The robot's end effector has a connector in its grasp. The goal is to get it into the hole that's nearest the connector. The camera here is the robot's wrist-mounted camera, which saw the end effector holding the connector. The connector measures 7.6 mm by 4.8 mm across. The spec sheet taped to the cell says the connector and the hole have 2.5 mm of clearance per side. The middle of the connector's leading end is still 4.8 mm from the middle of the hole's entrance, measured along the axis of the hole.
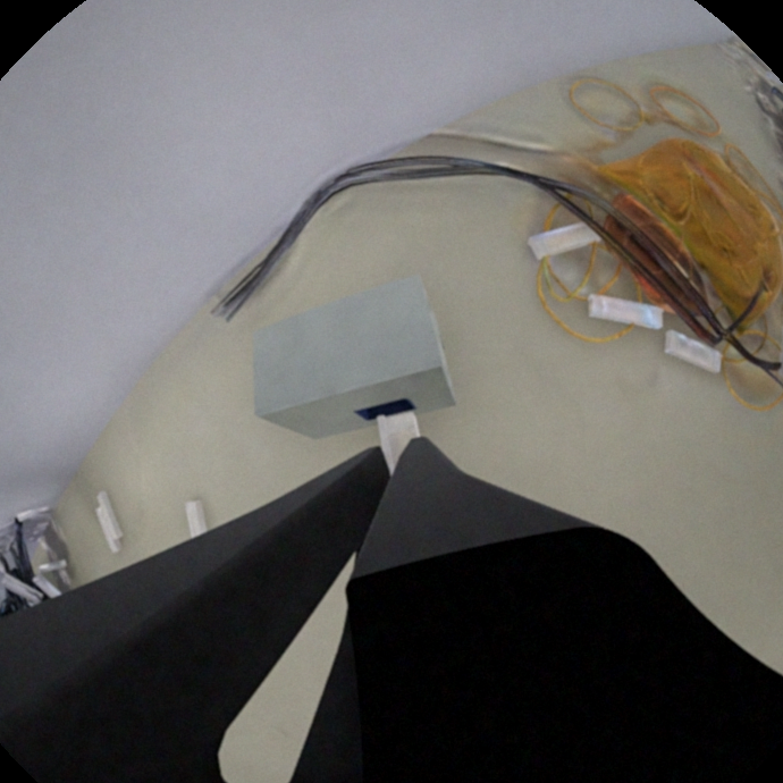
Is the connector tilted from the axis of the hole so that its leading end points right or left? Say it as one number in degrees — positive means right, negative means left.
0
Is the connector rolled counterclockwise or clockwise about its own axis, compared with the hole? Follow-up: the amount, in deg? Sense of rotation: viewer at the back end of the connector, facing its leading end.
3 degrees clockwise
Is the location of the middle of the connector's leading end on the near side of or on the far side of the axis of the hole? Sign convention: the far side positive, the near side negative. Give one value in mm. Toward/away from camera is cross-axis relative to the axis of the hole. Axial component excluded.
-10
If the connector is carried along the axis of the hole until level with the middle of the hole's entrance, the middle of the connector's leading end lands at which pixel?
[392, 394]
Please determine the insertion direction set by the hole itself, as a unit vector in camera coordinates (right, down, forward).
[-0.17, -0.94, 0.30]
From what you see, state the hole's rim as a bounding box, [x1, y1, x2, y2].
[355, 398, 414, 420]
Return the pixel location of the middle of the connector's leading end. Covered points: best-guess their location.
[396, 415]
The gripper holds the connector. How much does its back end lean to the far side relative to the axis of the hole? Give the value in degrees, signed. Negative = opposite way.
-1
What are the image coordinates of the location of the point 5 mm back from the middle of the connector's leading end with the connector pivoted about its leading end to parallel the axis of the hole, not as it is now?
[400, 437]
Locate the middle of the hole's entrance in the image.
[386, 410]
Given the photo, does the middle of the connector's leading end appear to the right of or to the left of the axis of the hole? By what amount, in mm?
2 mm right
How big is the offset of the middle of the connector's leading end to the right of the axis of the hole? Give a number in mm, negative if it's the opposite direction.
2
